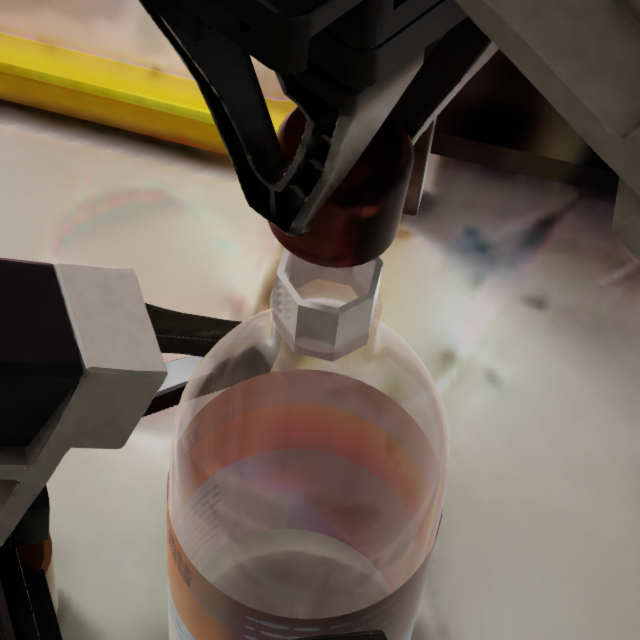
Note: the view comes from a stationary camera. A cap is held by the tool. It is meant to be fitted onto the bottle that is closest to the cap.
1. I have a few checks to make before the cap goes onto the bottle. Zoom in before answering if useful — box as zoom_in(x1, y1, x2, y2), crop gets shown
zoom_in(220, 150, 460, 390)
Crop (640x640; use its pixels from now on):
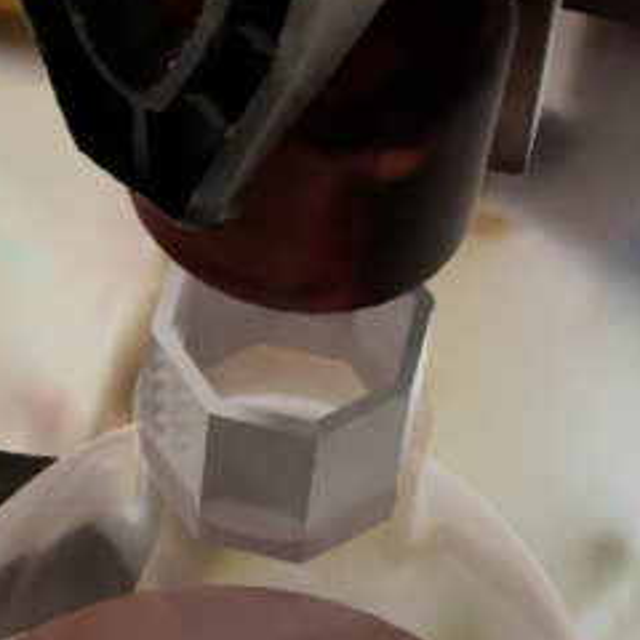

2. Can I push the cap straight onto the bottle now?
No. Swing the cap's upper end 3 degrees left and 4 degrees to the near side, pivoting on its lower end. Shift the cap 4.2 mm to the near side. Then slide it straight on.

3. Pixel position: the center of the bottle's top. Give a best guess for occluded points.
[294, 315]

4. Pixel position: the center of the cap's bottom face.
[300, 168]

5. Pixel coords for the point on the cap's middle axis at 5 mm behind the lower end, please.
[308, 128]

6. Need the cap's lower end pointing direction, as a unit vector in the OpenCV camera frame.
[-0.12, 0.56, 0.82]

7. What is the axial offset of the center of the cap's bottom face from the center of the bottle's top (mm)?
14.6

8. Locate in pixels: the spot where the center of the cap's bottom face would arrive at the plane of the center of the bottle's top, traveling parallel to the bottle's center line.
[289, 269]

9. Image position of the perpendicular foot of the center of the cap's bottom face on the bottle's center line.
[305, 215]

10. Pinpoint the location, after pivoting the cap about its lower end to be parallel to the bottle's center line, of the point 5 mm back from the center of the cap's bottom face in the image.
[304, 132]

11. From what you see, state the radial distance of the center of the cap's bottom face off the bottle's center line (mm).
4.3
